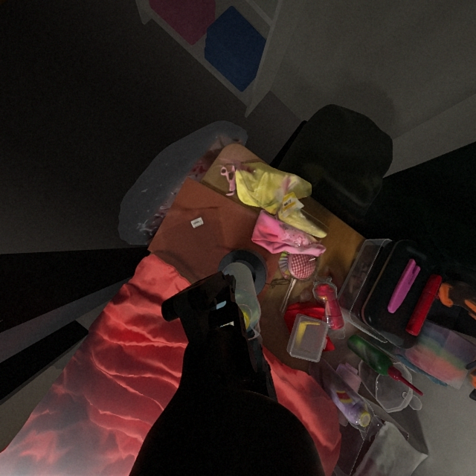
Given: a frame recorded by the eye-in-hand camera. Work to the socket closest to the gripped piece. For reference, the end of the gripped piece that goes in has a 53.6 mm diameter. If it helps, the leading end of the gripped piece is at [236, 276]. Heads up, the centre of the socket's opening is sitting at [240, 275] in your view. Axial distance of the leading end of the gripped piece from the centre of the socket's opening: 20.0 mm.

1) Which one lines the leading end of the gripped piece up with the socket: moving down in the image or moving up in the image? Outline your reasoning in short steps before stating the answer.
Leading end at [236, 276], socket at [240, 275]
Gap along the axis ≈ 20.0 mm
Pushed straight in, it lands at [239, 273]
Its miss has a component of 1.7 px up in the image
Scale that way ≈ 0.52 px/mm
Offset = 1.7 / 0.52 = 3.3 mm
Answer: down
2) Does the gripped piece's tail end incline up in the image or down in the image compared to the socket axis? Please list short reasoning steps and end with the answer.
Leading end at [236, 276]
50 mm back along its center line: [236, 289]
If it were straight, that would be at [227, 285]
The difference has a component of 3.4 px down in the image
At about 0.68 px/mm, that's 3.4 / 0.68 = 5.0 mm
Its tail end leans asin(5.0 / 50) = 6° that way, so its leading end points up in the image
Answer: down
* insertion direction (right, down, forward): [0.27, -0.02, 0.96]
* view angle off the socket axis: 21 degrees
